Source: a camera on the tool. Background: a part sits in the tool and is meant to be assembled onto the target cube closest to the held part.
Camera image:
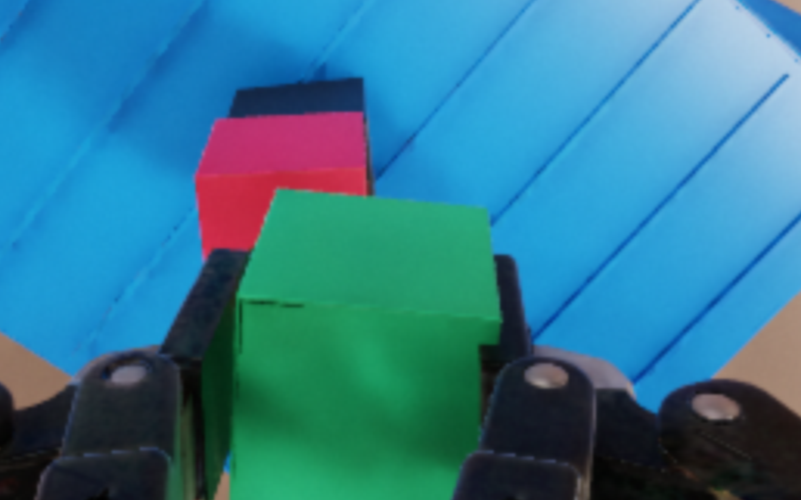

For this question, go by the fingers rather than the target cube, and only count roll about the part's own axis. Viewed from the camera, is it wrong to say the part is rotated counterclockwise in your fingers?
Yes
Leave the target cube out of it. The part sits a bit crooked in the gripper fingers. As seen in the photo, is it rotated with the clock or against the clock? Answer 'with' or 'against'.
with
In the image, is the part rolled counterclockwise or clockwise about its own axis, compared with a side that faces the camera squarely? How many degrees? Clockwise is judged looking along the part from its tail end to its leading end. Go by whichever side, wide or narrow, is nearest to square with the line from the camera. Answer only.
2° counterclockwise
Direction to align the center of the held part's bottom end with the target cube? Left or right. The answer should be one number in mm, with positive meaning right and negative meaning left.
-16.8
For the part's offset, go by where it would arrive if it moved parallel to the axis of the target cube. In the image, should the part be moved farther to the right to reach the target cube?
No
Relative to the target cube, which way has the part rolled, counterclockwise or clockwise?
Clockwise
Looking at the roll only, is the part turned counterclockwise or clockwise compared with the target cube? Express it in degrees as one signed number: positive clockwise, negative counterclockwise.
7
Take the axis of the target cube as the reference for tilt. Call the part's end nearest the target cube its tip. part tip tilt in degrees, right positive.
5
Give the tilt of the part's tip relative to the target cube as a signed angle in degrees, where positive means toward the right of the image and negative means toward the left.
+5°
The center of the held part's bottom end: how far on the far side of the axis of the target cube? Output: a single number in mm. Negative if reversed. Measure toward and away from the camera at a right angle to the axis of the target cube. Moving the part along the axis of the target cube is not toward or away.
-11.8
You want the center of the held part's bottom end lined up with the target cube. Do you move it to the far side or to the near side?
Far side
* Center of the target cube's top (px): [286, 249]
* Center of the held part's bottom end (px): [374, 290]
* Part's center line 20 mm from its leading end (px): [366, 357]
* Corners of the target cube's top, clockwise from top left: [192, 175], [366, 165], [374, 317], [210, 328]
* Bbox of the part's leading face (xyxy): [267, 186, 488, 387]
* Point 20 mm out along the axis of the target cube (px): [280, 297]
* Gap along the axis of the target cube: 37.5 mm
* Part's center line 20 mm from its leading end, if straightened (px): [378, 356]
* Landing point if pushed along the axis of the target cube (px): [368, 199]
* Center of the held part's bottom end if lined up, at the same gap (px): [274, 348]
